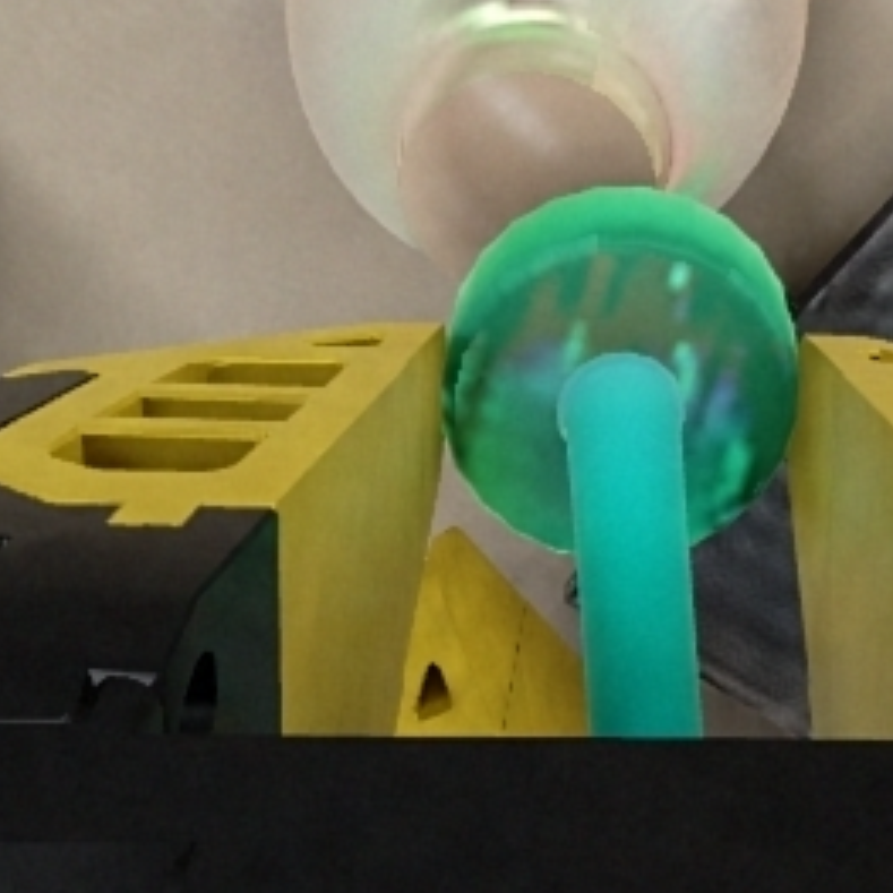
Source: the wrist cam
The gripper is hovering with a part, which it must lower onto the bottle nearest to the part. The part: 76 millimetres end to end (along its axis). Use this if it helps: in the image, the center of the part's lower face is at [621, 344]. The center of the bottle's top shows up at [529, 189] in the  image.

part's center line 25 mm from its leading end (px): [621, 483]
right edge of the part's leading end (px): [792, 347]
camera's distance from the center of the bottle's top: 16.2 cm
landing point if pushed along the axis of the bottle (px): [621, 298]
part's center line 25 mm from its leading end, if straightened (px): [624, 509]

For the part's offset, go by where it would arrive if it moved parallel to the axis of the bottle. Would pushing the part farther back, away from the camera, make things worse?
Yes

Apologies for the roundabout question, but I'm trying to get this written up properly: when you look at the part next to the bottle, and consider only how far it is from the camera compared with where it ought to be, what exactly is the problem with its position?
It's too far from the camera

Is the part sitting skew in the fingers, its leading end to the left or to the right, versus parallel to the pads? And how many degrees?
0°

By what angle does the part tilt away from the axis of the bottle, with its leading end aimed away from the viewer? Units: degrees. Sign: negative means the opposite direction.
5

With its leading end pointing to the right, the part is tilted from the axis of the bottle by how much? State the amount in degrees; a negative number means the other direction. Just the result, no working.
1
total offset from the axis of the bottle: 14.8 mm
